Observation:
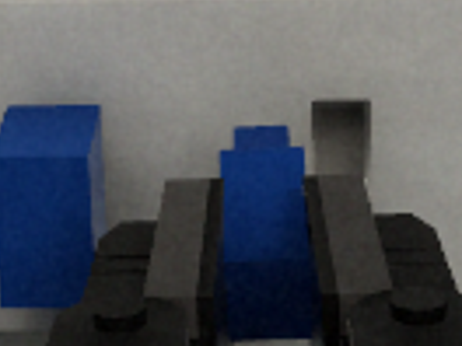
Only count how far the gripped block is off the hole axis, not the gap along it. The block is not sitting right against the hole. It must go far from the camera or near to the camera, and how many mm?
Far from the camera, by 3.6 mm.
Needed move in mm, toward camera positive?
-3.6 mm
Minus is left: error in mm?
-10.1 mm
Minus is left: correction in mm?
10.1 mm
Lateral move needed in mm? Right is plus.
10.1 mm
